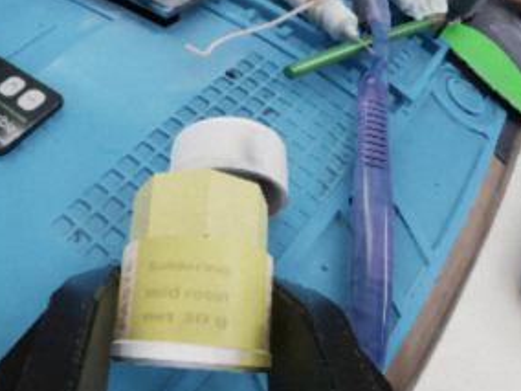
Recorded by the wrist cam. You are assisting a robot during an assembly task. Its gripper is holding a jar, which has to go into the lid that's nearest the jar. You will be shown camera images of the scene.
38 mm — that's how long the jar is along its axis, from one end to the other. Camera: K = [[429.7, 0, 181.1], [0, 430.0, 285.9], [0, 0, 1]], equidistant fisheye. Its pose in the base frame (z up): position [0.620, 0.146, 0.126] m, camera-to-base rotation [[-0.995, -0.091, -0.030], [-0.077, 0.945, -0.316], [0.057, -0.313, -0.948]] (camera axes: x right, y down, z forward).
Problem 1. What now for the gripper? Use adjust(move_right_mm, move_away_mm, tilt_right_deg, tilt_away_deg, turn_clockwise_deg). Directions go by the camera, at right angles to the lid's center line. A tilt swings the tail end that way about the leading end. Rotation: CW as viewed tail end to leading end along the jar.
adjust(6.4, 21.3, 0, -6, 0)

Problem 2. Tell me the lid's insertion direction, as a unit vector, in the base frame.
[0.00, -1.00, 0.02]

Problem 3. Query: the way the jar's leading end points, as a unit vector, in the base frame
[0.01, -0.99, 0.13]

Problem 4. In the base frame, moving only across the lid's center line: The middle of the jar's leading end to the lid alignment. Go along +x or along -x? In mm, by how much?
-x, 8.6 mm

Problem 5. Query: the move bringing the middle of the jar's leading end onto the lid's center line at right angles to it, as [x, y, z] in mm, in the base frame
[-8.6, -0.5, -20.5]

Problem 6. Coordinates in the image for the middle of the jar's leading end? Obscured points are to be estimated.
(202, 198)

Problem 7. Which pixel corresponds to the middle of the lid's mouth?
(227, 200)

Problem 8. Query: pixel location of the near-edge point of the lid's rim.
(230, 170)

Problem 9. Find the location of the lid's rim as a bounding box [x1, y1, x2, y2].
[171, 170, 283, 224]

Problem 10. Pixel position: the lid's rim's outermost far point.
(224, 224)

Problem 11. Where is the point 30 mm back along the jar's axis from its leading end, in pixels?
(192, 330)

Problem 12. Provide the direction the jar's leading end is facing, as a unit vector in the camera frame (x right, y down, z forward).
[0.08, -0.98, 0.19]

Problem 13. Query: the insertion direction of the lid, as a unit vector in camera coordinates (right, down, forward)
[0.08, -0.95, 0.30]

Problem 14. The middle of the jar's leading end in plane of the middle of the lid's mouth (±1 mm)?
no

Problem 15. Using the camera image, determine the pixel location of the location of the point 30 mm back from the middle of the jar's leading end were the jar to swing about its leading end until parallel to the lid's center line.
(192, 327)

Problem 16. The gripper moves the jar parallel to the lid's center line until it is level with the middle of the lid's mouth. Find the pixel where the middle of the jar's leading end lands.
(204, 156)

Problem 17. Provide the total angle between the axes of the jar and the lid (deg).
6.0°
